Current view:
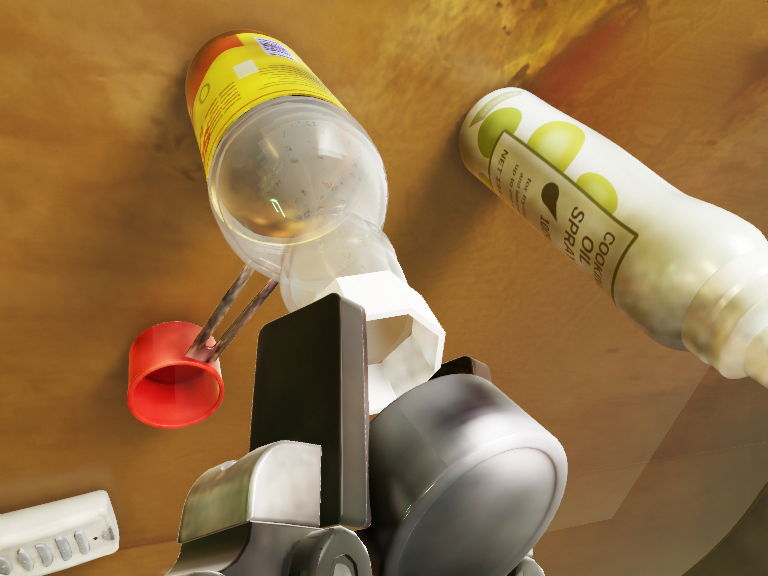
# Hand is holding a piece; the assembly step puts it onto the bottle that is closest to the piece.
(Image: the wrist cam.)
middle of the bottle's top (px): [379, 366]
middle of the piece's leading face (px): [422, 457]
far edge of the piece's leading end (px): [447, 508]
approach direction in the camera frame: [-0.32, -0.56, 0.77]
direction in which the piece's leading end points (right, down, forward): [-0.49, -0.43, 0.76]
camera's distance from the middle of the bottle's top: 12.2 cm
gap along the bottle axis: 24.3 mm
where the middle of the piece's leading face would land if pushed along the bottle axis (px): [379, 365]
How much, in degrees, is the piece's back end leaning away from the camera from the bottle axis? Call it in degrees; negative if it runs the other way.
-2.4
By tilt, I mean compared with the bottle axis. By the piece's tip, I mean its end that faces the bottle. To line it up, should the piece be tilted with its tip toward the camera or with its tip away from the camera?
Tilt it 2.4° with its tip toward the camera.
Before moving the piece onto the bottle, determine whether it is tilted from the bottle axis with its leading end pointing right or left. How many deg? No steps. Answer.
left, 12.2 deg
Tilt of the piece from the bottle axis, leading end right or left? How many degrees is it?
left, 12.2 deg
